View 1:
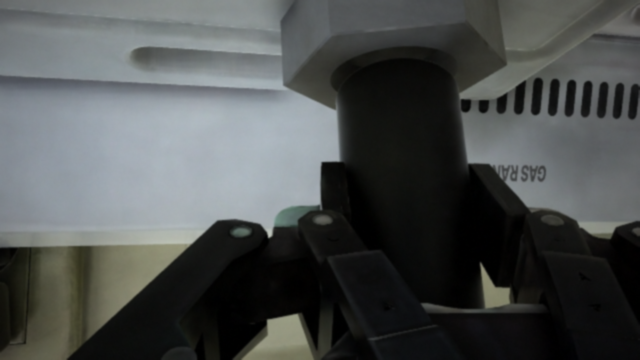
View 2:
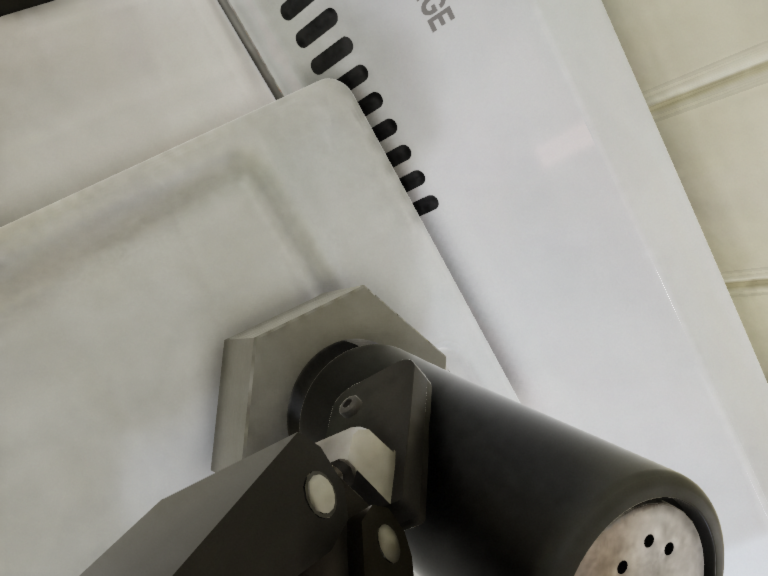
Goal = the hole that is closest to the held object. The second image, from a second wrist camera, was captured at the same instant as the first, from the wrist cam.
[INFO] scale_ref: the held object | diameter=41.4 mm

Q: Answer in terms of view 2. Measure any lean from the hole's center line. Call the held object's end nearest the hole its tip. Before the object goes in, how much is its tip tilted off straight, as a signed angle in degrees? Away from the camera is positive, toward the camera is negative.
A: +4°
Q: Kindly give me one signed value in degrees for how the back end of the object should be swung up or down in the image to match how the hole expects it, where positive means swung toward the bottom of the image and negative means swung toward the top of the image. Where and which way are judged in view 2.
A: -13°
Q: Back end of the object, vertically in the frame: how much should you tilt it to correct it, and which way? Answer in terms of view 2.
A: 13°, up
